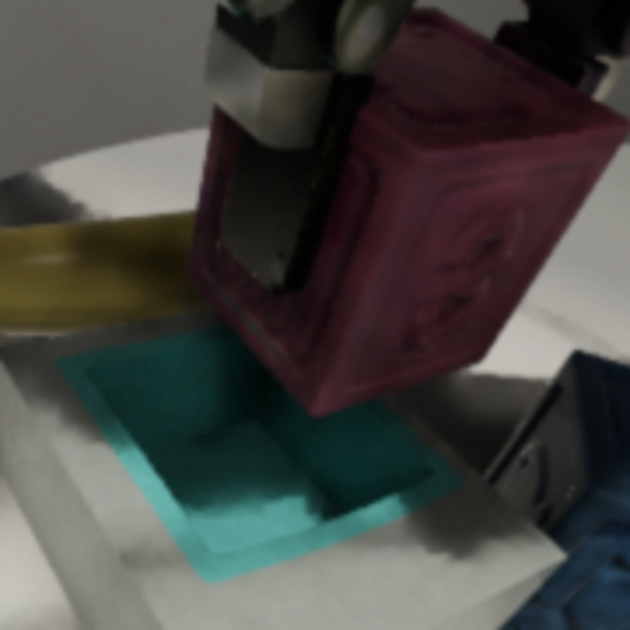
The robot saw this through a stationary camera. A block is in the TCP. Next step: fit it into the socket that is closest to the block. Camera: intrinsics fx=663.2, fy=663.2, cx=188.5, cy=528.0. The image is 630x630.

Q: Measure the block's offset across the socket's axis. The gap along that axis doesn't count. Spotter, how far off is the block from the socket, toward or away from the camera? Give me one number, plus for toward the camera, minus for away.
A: -32.8 mm

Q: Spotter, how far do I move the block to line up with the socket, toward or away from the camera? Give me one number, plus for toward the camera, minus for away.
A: +32.8 mm

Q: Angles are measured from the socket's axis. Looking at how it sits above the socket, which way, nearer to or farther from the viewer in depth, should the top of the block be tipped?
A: Away from the viewer
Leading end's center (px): (331, 320)
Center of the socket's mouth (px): (258, 422)
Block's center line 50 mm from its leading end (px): (422, 86)
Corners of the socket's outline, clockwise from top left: (81, 367), (285, 326), (441, 478), (219, 562)
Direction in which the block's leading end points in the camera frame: [-0.16, 0.59, 0.79]
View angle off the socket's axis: 52 degrees
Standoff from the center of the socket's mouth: 9.7 mm
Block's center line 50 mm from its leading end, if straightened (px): (419, 79)
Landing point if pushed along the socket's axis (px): (319, 355)
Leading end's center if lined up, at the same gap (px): (269, 386)
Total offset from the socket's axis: 33.9 mm
